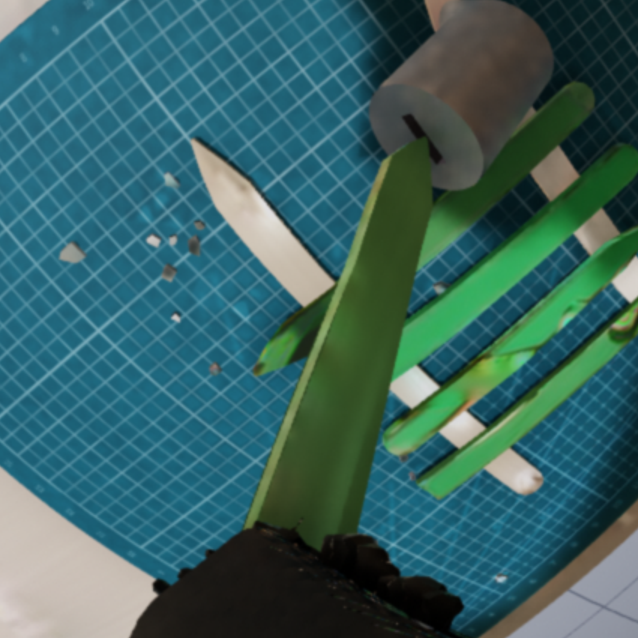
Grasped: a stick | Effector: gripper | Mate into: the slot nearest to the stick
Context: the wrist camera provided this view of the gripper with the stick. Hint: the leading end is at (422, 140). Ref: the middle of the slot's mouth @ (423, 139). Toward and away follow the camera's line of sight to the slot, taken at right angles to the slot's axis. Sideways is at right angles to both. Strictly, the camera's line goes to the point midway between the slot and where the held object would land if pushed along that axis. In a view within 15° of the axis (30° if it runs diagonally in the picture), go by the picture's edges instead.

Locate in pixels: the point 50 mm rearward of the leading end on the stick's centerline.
(351, 344)
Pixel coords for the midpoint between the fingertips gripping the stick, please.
(262, 598)
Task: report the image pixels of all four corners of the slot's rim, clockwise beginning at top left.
(400, 116), (411, 113), (447, 163), (436, 165)
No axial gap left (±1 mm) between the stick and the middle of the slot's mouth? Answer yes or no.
yes
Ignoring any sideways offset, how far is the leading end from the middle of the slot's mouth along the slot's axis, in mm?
0.8 mm
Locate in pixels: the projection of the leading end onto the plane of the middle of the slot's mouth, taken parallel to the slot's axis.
(424, 137)
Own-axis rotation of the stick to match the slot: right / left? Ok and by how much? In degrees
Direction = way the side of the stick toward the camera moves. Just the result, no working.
right, 2.3 degrees
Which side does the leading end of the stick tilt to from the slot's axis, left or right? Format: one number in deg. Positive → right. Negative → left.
-9.8
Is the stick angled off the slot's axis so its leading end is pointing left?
yes
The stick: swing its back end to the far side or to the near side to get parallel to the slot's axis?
far side
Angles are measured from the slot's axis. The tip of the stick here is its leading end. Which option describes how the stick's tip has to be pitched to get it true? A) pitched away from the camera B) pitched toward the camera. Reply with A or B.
B
